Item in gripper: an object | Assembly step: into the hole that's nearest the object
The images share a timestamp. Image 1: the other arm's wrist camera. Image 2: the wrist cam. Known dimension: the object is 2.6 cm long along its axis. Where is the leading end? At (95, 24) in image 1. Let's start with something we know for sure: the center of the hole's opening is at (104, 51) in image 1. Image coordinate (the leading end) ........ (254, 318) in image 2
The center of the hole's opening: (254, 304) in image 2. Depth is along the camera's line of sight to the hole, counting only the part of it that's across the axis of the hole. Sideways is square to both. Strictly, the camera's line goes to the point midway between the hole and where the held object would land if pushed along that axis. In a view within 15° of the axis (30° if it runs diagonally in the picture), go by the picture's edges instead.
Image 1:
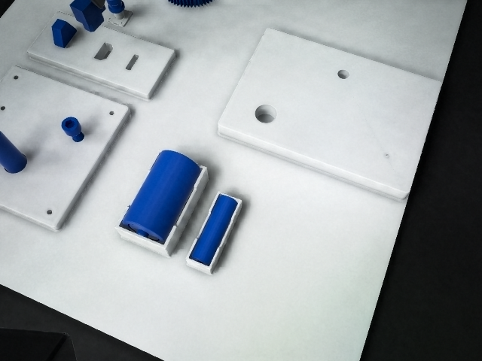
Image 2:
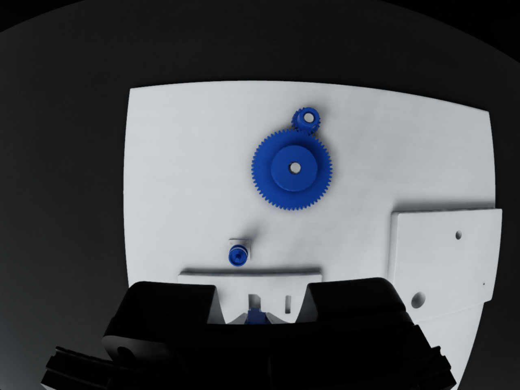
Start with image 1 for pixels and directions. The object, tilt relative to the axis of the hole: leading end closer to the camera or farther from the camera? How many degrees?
farther, 1 degree

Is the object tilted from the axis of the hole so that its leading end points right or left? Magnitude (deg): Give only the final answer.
0 degrees

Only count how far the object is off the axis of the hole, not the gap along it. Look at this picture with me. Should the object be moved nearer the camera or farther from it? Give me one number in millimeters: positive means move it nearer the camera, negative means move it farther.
+1.8 mm

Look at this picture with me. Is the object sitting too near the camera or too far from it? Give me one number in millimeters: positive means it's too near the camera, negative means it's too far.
-1.8 mm

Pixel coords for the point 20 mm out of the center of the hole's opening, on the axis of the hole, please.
(97, 35)

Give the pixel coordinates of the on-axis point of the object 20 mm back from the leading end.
(87, 5)

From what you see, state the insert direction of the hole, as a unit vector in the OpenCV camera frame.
[0.01, 0.42, 0.91]

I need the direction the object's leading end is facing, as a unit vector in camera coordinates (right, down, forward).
[0.01, 0.40, 0.91]

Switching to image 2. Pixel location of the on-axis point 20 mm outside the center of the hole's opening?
(254, 315)

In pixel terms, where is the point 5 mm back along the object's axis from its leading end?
(254, 321)

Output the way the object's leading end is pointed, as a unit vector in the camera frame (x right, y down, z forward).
[-0.03, -0.01, 1.00]

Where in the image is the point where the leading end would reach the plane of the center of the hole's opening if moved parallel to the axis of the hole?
(254, 301)

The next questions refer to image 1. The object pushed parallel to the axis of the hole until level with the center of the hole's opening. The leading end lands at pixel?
(105, 49)
